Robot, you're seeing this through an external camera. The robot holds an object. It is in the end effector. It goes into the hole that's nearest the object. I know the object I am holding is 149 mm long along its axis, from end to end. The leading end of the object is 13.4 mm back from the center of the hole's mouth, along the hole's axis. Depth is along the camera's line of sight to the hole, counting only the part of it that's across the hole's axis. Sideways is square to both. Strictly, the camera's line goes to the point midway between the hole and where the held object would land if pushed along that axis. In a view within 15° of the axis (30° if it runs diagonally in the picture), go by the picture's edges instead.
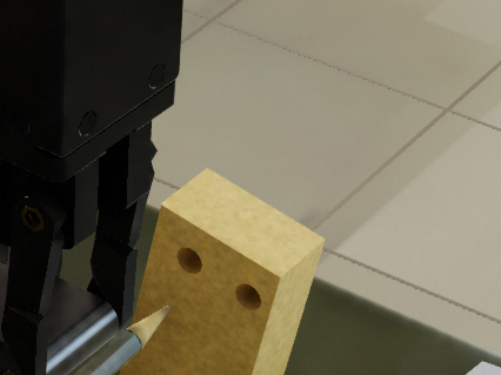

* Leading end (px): [169, 306]
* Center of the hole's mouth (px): [189, 260]
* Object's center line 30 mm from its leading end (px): [99, 371]
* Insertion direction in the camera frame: [0.54, -0.45, 0.71]
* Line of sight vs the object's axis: 53.0°
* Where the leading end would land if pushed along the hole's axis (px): [198, 282]
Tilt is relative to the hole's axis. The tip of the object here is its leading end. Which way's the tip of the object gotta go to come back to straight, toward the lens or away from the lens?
Away
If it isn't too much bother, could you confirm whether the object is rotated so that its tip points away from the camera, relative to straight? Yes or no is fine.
No
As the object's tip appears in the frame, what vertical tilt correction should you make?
Tip tilted down
